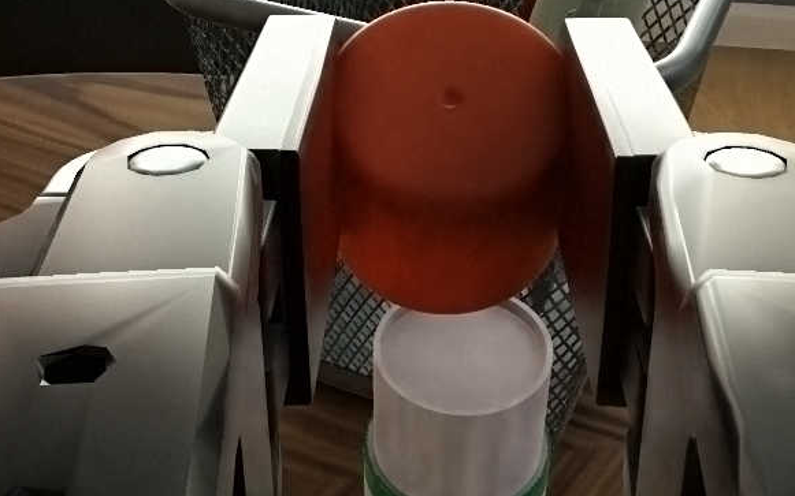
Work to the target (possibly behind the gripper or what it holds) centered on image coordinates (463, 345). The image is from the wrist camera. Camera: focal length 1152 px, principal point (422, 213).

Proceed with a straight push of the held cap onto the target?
No. Swing the held cap's top 20° away from the viewer, pivoting on its lower end. Move the held cap 3 mm to the right and 4 mm away from the viewer. Then push it straight on.
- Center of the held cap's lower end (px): (445, 210)
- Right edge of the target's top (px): (554, 350)
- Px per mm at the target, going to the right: 7.8
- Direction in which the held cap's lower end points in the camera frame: [-0.01, 0.50, 0.87]
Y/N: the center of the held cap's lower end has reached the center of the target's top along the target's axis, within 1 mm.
No
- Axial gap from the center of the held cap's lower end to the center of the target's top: 26 mm
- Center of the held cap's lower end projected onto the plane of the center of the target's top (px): (438, 366)
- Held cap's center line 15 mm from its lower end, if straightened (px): (449, 99)
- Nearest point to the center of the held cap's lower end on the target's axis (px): (472, 190)
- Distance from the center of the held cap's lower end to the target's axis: 5 mm
